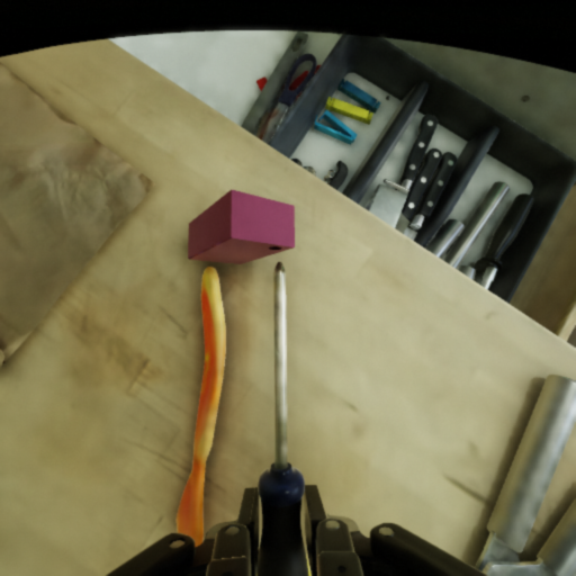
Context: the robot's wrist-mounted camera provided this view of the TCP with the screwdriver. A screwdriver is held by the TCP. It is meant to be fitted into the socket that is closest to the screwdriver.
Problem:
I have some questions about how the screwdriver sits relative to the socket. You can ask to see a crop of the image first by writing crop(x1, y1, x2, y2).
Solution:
crop(220, 210, 340, 330)
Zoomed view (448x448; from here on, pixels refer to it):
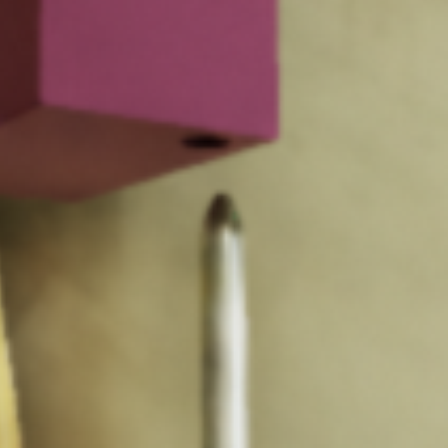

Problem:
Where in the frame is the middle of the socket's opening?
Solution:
[205, 142]

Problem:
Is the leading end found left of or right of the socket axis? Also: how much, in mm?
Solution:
right, 2 mm

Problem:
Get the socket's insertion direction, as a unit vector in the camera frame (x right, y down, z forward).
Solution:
[-0.01, -1.00, 0.09]

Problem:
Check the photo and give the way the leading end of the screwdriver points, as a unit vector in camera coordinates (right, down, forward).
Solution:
[-0.01, -1.00, 0.09]

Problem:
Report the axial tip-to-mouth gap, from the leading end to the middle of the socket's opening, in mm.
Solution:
6 mm

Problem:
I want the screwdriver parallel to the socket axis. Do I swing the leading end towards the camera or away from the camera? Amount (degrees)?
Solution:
0°

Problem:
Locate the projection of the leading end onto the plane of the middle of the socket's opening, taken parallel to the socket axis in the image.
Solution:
[221, 146]

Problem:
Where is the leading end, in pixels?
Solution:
[221, 193]

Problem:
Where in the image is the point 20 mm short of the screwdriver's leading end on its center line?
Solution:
[223, 343]

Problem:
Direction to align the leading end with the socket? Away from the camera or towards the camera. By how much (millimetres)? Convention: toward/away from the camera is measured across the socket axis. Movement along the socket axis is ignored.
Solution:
Hard to tell from this view: somewhere between 8 mm towards and 3 mm away. A closer look or another angle would help.
